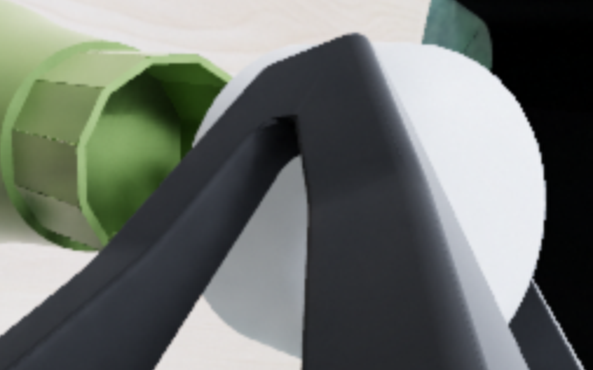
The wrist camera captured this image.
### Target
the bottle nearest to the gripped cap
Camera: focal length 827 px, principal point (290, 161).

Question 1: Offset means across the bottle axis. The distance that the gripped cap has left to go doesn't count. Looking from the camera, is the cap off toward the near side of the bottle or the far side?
Far side
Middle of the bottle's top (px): (177, 163)
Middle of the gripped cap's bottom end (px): (305, 195)
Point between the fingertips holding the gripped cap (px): (403, 170)
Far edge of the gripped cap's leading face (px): (399, 216)
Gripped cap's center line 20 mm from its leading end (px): (413, 217)
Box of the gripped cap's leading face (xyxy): [181, 44, 403, 342]
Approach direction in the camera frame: [-0.66, -0.12, 0.74]
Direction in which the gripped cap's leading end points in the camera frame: [-0.67, -0.11, 0.73]
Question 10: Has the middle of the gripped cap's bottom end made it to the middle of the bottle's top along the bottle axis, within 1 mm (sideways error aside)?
No
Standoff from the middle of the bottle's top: 29.6 mm
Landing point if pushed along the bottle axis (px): (188, 168)
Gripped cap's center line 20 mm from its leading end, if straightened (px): (412, 220)
